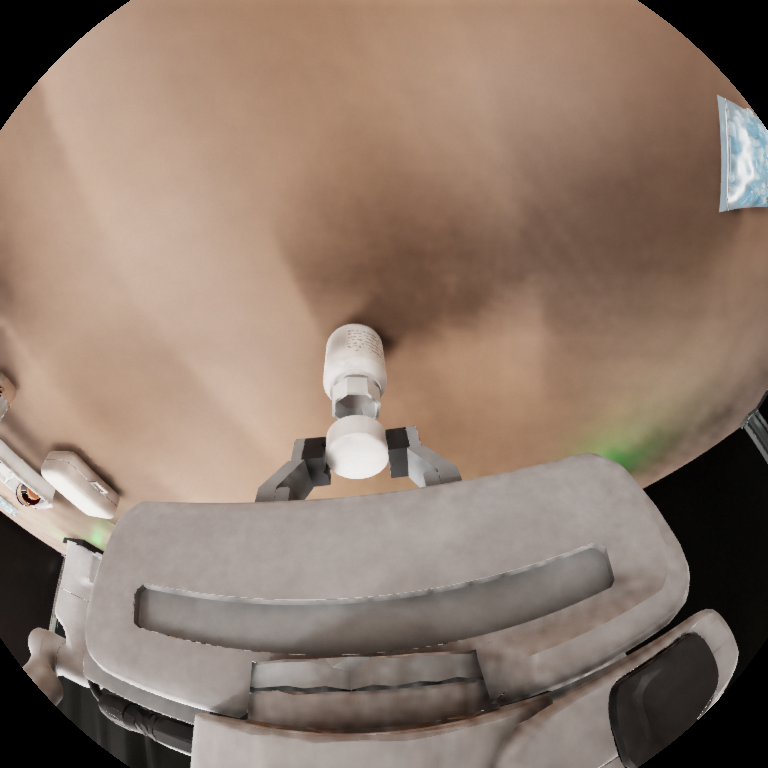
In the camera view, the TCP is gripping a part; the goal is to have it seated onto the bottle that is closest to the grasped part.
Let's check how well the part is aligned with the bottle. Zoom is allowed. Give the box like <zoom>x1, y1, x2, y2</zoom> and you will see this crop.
<zoom>290, 360, 420, 490</zoom>
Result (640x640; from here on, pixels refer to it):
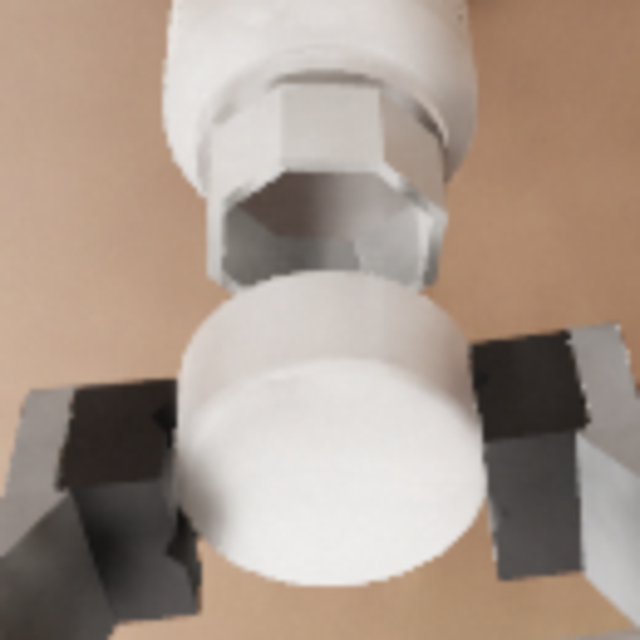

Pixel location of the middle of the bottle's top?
(325, 246)

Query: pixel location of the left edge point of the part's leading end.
(180, 389)

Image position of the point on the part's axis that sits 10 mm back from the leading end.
(331, 456)

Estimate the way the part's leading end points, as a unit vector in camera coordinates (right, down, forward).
[-0.09, -0.53, 0.84]

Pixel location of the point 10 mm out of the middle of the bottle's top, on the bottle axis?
(328, 325)

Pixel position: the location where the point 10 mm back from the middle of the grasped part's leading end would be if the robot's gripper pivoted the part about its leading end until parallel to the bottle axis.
(331, 467)

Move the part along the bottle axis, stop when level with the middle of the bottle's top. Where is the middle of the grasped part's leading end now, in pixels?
(326, 336)

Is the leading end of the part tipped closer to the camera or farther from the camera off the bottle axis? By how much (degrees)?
10 degrees farther

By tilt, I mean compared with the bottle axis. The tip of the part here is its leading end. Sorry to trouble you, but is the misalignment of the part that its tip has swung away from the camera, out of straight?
Yes

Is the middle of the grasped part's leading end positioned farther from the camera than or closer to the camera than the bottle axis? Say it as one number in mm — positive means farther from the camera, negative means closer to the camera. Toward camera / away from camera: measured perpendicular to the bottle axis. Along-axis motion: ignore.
+13.3

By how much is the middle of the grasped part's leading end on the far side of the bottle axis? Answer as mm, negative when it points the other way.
+13.3

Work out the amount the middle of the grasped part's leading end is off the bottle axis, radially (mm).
13.3
